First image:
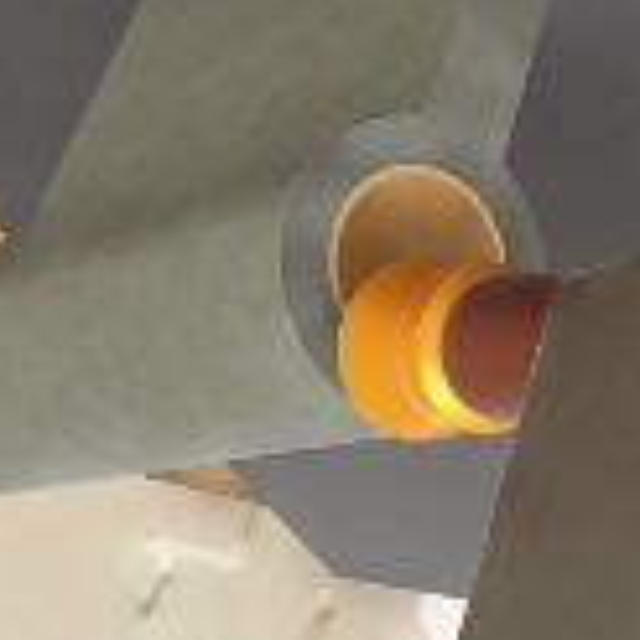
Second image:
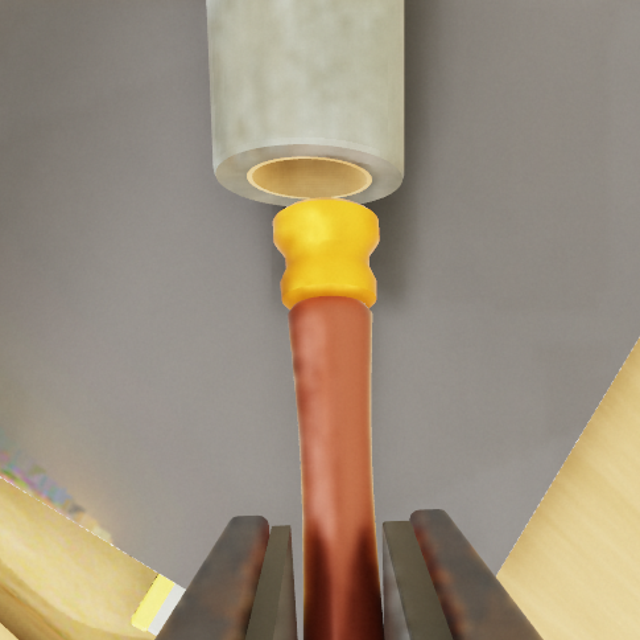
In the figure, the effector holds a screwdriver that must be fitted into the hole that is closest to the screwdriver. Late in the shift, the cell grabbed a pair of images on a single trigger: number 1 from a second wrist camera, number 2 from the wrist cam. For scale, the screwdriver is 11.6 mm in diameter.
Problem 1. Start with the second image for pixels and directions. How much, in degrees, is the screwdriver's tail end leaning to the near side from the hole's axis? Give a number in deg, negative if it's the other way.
8
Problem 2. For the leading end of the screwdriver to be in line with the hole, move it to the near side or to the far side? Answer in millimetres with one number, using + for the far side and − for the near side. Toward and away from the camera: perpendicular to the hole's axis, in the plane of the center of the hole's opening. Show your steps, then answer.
The second image: leading end at (325, 218), hole at (309, 179)
The first image: leading end at (415, 348), hole at (421, 268)
Let g be the gap along the axis, d the offset away from the second image's camera, and s the offset to the right in the second image
s ≈ 1.7 mm
In the second image it looks 3.7 mm out along the axis: 0.95 g + 0.3 d = 3.7
In the first image it looks 5.0 mm across the axis (down is positive): -0.75 d - 0.66 s = 5.0
Solving: g = 6.5 mm, d = -8.2 mm
So: 8.2
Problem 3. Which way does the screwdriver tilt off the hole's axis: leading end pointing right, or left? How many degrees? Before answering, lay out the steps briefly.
Leading end at (325, 218)
30 mm back along its center line: (337, 494)
If it were straight, that would be at (330, 495)
The difference has a component of 6.6 px right
At about 8.77 px/mm, that's 6.6 / 8.77 = 0.8 mm
Its tail end leans asin(0.8 / 30) = 2° that way, so its leading end points left
So: Left, 2 degrees
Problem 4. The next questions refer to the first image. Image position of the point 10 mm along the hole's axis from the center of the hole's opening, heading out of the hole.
(512, 245)
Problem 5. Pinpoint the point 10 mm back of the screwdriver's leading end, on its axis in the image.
(502, 346)
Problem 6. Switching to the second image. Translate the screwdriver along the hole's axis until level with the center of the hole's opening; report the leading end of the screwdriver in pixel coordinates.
(324, 154)
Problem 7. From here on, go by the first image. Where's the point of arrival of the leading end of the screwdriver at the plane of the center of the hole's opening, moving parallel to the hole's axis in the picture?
(357, 360)
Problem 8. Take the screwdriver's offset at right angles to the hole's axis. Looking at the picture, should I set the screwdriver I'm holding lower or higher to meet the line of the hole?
higher
